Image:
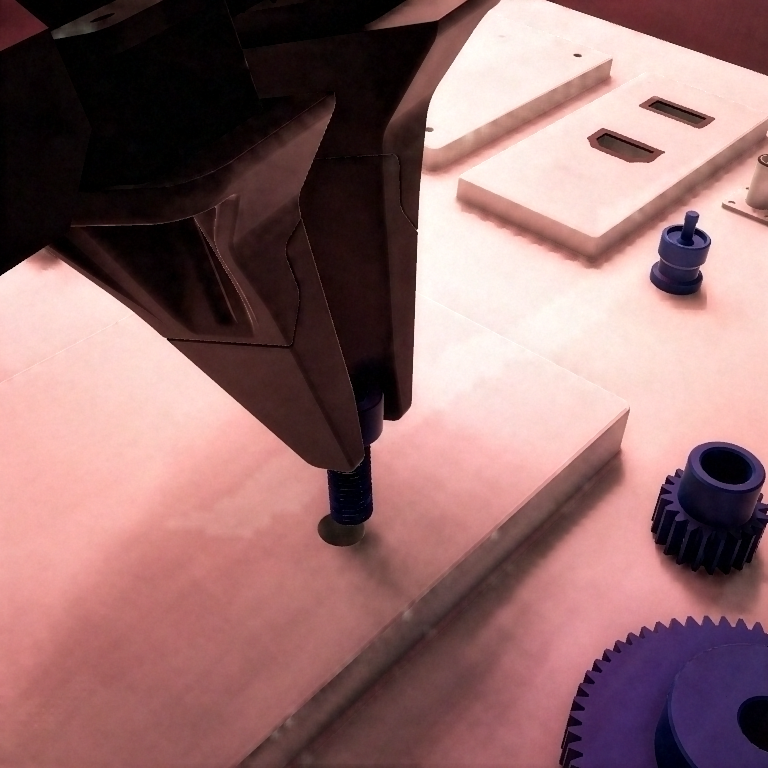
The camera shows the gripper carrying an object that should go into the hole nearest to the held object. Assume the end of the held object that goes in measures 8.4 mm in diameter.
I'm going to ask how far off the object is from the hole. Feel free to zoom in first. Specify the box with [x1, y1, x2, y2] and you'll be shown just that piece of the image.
[300, 460, 420, 580]
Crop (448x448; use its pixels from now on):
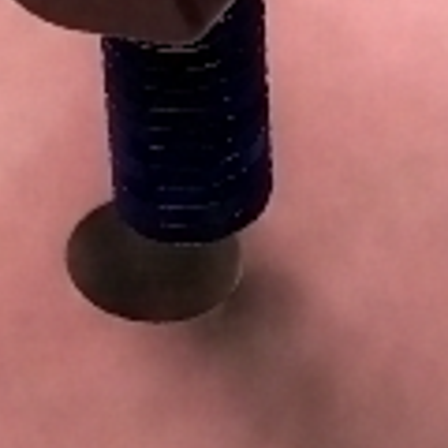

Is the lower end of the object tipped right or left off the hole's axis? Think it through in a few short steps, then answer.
Lower end at (193, 196)
10 mm back along its center line: (189, 48)
If it were straight, that would be at (202, 56)
The difference has a component of 13.7 px left
At about 19.86 px/mm, that's 13.7 / 19.86 = 0.7 mm
Its upper end leans asin(0.7 / 10) = 4° that way, so its lower end points right
Final answer: Right

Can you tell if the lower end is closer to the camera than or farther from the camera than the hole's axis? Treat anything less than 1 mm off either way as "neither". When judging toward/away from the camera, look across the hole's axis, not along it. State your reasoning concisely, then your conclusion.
Lower end at (193, 196), hole at (154, 256)
Gap along the axis ≈ 2.9 mm
Pushed straight in, it lands at (190, 236)
Its miss has a component of 22.3 px farther from the camera
Scale that way ≈ 13.92 px/mm
Offset = 22.3 / 13.92 = 1.6 mm
Final answer: Farther

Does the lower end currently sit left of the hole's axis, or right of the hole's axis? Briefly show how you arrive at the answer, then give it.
Lower end at (193, 196), hole at (154, 256)
Gap along the axis ≈ 2.9 mm
Pushed straight in, it lands at (190, 236)
Its miss has a component of 35.0 px right
Scale that way ≈ 19.21 px/mm
Offset = 35.0 / 19.21 = 1.8 mm
Final answer: Right

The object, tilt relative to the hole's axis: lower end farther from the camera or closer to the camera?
Closer

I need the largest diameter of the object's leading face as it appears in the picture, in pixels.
161

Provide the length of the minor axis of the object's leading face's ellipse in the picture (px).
106

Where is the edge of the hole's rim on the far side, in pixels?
(158, 194)

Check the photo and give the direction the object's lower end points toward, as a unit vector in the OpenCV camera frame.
[0.00, 0.81, 0.58]
